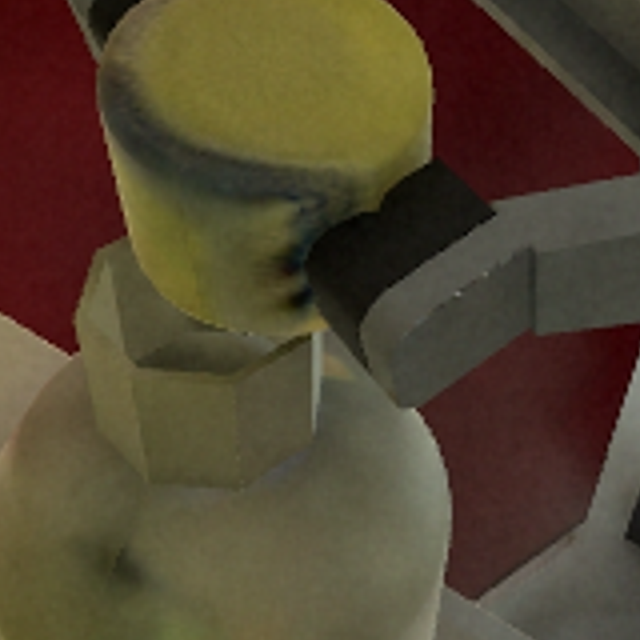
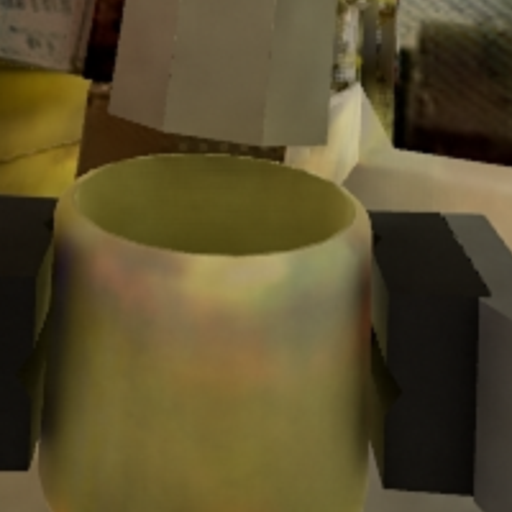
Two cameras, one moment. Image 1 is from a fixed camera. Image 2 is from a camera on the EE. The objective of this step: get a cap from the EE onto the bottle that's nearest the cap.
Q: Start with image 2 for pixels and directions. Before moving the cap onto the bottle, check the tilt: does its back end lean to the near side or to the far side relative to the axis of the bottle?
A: far side
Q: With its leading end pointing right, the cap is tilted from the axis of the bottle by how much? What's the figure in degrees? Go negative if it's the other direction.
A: -5
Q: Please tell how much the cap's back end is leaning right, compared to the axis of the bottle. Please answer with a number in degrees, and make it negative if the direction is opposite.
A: 5
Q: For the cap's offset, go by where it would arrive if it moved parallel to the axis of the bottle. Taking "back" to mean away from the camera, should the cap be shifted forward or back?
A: back
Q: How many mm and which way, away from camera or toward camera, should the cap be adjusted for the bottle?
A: 11 mm away from the camera.
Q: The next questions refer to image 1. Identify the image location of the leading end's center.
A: (281, 221)
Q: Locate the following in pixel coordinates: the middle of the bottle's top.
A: (203, 293)
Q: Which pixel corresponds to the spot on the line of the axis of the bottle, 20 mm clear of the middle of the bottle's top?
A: (191, 165)
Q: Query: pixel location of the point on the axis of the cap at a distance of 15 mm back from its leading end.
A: (274, 135)
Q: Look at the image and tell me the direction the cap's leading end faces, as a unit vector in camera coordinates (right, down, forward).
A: [-0.15, 0.55, 0.82]
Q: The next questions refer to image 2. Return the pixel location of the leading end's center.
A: (213, 195)
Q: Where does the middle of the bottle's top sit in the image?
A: (217, 122)
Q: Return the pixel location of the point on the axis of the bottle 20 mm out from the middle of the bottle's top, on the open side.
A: (197, 303)
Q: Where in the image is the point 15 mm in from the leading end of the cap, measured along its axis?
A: (207, 348)
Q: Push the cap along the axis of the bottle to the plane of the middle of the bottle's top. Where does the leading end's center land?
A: (219, 136)
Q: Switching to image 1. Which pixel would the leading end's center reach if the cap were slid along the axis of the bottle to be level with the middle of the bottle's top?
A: (282, 256)
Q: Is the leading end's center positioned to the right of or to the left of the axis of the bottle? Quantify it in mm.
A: 9 mm right
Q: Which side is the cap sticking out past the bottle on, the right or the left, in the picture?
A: right
